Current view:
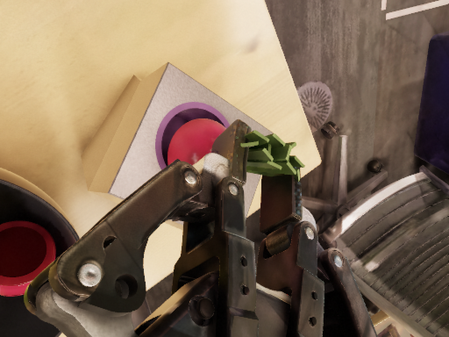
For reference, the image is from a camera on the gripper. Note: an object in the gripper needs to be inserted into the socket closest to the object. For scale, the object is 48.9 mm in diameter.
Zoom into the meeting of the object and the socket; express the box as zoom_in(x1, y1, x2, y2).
zoom_in(140, 30, 400, 290)
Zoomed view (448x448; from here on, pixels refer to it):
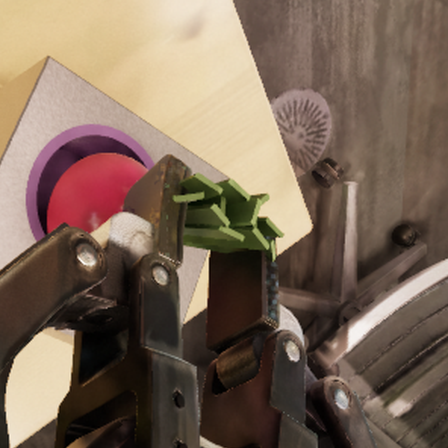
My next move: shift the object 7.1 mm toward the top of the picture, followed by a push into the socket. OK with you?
Not yet. Tilt the object's tail end 2° away from the viewer, pivoting on its leading end. Then make that move, and push it straight in.
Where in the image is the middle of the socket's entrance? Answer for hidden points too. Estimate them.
(100, 203)
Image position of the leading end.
(110, 221)
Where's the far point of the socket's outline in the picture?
(156, 196)
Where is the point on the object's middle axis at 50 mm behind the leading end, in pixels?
(190, 215)
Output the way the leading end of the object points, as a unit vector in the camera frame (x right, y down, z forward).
[-0.51, 0.01, 0.86]
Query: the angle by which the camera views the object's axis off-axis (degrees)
27°
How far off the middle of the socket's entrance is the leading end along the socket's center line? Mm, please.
5.3 mm
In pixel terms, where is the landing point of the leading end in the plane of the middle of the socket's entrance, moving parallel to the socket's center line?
(103, 222)
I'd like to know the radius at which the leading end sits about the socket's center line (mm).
7.1 mm
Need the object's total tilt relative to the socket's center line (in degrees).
2°
